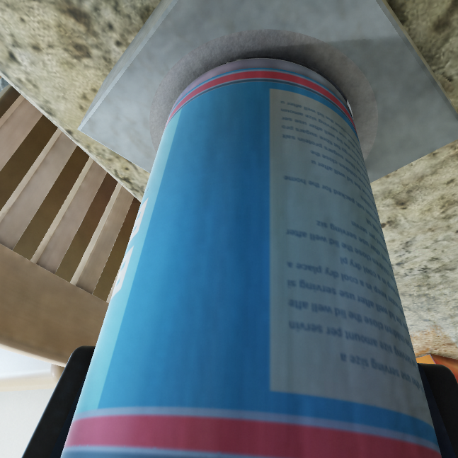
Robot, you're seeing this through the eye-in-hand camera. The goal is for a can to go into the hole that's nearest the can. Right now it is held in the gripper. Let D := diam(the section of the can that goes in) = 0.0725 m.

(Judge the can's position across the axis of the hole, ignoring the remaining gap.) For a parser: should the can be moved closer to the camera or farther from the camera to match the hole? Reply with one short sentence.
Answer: It should be moved farther from the camera.

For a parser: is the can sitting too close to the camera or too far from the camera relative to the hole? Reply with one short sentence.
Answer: It is too close to the camera.

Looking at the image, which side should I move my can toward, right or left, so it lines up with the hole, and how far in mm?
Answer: Right, 0.9 mm

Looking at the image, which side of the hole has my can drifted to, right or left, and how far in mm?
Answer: Left, 0.9 mm
